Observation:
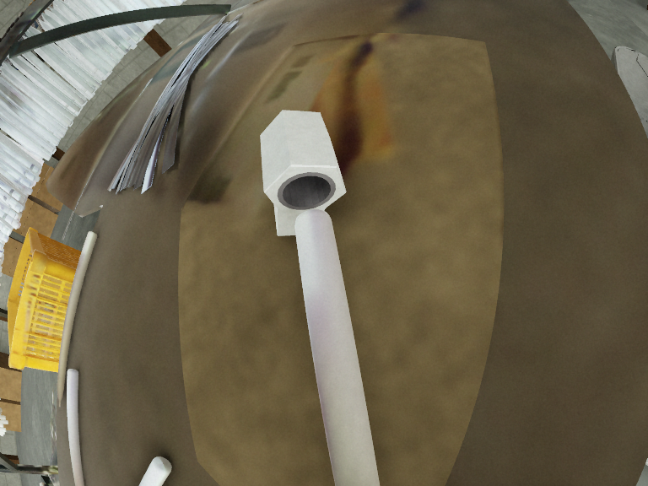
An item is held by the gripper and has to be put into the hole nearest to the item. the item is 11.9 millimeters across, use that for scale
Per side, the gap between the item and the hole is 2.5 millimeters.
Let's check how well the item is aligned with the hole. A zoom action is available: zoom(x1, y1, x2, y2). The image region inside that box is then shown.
zoom(200, 140, 430, 370)
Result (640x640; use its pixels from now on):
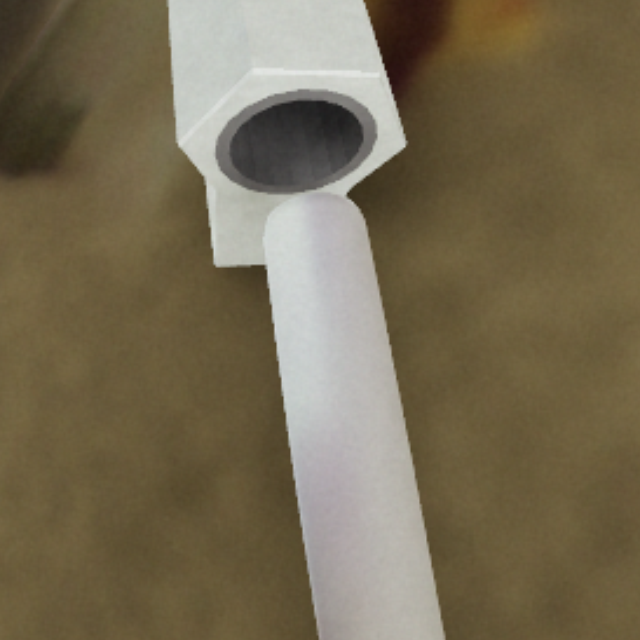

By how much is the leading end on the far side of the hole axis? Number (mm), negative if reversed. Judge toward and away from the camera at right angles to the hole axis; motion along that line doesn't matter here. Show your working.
Leading end at [312, 216], hole at [296, 145]
Gap along the axis ≈ 11.1 mm
Pushed straight in, it lands at [297, 142]
Its miss has a component of 3.1 px closer to the camera
Scale that way ≈ 4.95 px/mm
Offset = 3.1 / 4.95 = 0.6 mm
=> -0.6

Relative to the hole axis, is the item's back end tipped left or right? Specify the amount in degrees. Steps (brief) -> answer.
Leading end at [312, 216]
30 mm back along its center line: [352, 464]
If it were straight, that would be at [361, 466]
The difference has a component of 8.4 px left
At about 10.08 px/mm, that's 8.4 / 10.08 = 0.8 mm
Its back end leans asin(0.8 / 30) = 2° that way, so its leading end points right
=> Left, 2°

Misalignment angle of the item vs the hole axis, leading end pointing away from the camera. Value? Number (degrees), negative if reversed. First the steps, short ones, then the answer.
Leading end at [312, 216]
30 mm back along its center line: [352, 464]
If it were straight, that would be at [361, 466]
The difference has a component of 3.0 px closer to the camera
At about 2.46 px/mm, that's 3.0 / 2.46 = 1.2 mm
Its back end leans asin(1.2 / 30) = 2° that way, so its leading end points farther from the camera
=> 2
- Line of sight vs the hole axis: 52°
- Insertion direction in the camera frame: [-0.18, -0.87, 0.46]
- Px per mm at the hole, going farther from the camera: 4.9
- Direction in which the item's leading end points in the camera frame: [-0.15, -0.86, 0.50]
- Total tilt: 3°
